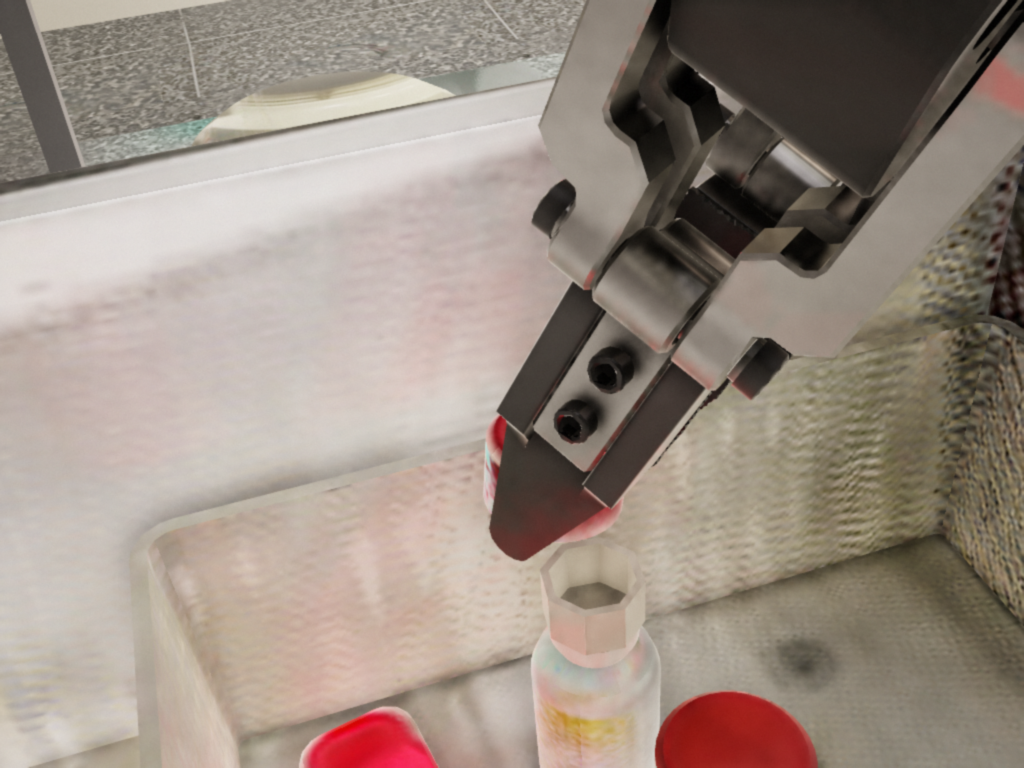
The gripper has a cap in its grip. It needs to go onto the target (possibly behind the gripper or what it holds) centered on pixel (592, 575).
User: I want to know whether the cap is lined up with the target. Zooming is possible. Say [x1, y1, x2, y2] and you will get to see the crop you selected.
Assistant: [470, 340, 770, 640]
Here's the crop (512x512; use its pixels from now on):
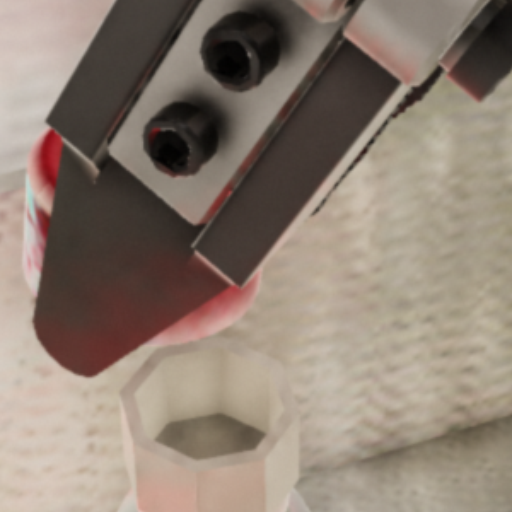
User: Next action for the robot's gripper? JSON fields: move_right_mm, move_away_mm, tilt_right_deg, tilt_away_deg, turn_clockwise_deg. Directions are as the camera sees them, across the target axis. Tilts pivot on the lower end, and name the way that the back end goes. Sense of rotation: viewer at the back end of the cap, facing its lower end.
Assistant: {"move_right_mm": 6.0, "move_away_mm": -4.4, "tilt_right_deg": -7, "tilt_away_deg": -5, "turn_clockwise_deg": 0}
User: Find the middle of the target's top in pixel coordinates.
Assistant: (209, 401)
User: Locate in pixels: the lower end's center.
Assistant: (141, 269)
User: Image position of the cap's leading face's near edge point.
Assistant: (144, 350)
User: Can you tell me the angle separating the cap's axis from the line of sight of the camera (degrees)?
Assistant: 51 degrees
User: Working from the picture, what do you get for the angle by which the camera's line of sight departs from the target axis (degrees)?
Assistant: 42 degrees
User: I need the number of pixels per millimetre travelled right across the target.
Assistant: 10.2
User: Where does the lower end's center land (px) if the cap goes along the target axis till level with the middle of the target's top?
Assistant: (147, 371)
